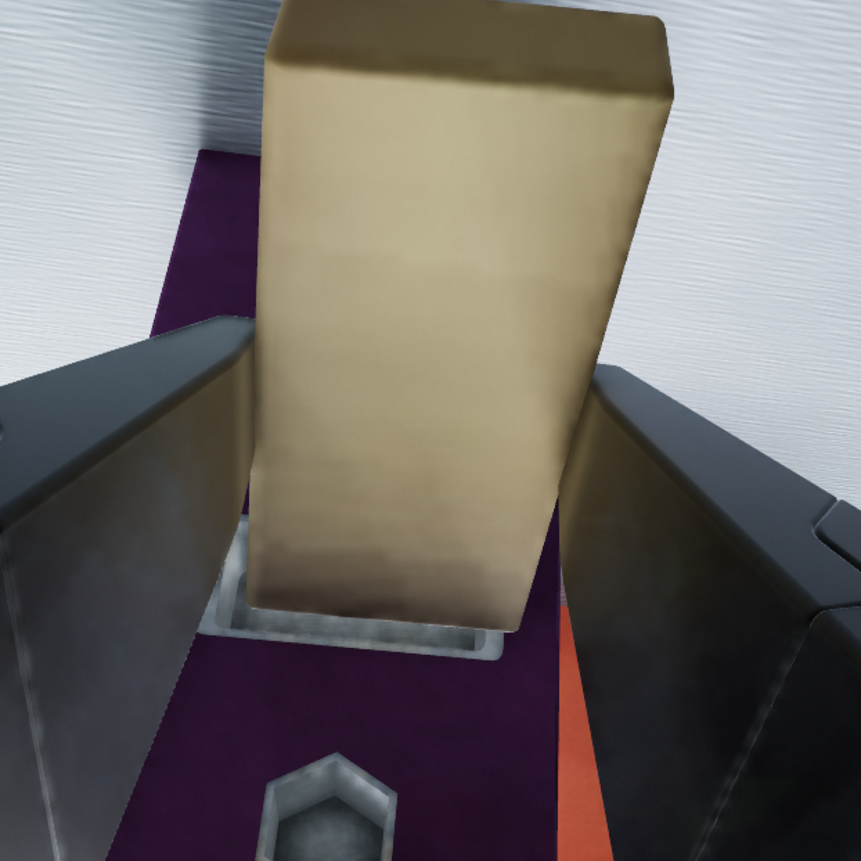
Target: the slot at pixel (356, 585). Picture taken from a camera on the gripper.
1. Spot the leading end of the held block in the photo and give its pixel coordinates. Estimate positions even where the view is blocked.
(387, 584)
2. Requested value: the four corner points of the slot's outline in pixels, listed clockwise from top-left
(233, 520), (490, 546), (484, 652), (212, 627)
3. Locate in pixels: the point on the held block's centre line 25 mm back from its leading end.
(399, 439)
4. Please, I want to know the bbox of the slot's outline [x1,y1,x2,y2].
[212, 520, 490, 652]
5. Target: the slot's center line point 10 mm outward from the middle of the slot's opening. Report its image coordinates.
(358, 551)
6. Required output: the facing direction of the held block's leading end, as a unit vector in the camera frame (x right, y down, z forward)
[-0.12, 0.63, 0.76]
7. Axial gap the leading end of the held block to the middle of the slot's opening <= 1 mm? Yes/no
no
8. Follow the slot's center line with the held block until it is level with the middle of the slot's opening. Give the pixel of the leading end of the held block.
(379, 666)
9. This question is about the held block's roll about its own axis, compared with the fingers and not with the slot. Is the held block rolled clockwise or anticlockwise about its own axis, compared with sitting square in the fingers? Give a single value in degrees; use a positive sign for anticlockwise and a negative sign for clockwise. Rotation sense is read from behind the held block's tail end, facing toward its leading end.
0
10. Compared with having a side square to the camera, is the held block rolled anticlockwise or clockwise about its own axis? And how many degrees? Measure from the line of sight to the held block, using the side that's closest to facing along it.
clockwise, 2 degrees
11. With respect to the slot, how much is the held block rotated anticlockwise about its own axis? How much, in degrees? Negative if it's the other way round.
0
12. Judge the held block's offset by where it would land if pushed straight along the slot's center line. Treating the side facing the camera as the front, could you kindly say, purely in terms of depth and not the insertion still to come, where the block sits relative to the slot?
In front of it
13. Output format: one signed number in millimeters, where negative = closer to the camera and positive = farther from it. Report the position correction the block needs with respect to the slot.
12.1
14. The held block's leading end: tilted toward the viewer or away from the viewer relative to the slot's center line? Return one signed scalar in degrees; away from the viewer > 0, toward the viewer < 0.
-8
